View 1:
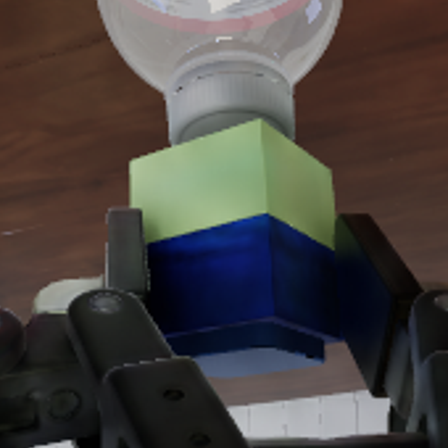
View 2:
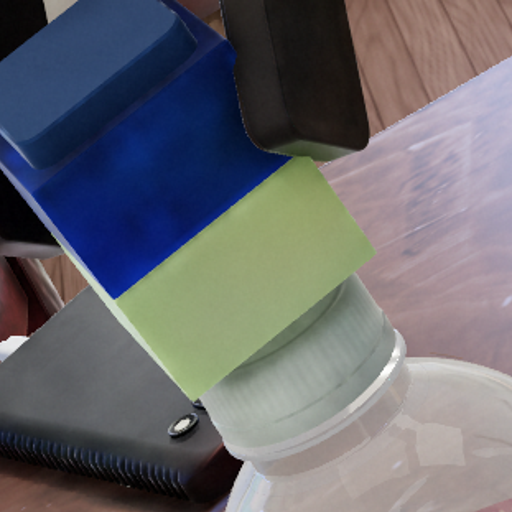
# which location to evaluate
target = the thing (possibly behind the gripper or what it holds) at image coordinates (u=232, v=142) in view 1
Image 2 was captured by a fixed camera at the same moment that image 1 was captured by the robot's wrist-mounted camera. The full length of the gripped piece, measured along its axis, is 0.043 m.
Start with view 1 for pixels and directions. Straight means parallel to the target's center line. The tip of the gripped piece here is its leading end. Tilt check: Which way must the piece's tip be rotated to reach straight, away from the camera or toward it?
The tip must be rotated 8° away from the camera.
